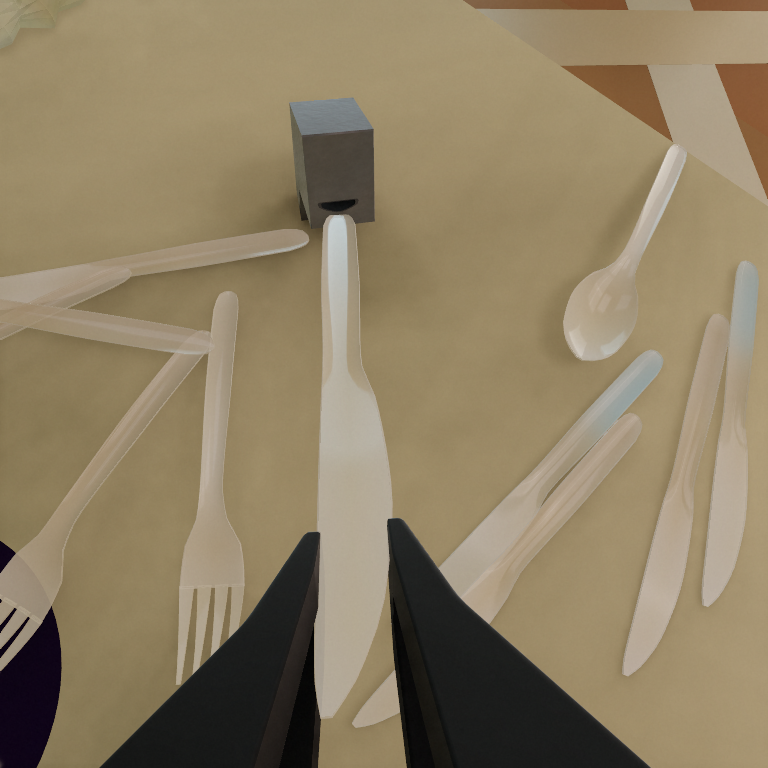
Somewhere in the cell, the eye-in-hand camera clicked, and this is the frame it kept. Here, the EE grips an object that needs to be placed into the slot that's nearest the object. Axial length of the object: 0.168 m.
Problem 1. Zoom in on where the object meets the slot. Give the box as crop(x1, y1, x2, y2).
crop(290, 190, 390, 290)
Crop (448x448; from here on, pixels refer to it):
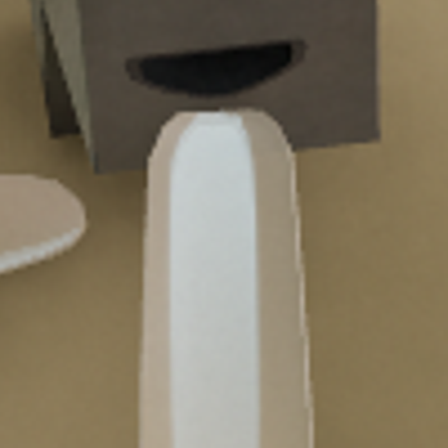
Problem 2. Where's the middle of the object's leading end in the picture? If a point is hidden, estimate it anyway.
(220, 113)
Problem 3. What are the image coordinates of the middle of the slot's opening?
(217, 73)
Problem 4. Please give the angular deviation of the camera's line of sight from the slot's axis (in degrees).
27 degrees
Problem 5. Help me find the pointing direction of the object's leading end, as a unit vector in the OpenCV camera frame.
[-0.08, -0.69, 0.72]
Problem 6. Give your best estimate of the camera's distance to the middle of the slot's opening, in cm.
21.6 cm
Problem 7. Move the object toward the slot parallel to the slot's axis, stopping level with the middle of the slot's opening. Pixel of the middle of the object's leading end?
(217, 107)
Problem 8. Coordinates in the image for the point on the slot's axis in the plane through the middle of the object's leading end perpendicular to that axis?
(220, 79)
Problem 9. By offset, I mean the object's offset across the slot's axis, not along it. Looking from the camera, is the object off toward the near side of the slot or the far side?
Far side
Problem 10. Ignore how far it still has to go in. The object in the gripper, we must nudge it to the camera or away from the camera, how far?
To the camera, 3 mm.
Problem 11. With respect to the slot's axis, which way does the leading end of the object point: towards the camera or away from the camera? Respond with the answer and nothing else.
Away
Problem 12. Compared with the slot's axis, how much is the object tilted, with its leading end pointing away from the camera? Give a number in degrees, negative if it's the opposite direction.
3
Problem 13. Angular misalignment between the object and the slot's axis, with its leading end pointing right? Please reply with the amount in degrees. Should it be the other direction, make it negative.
9
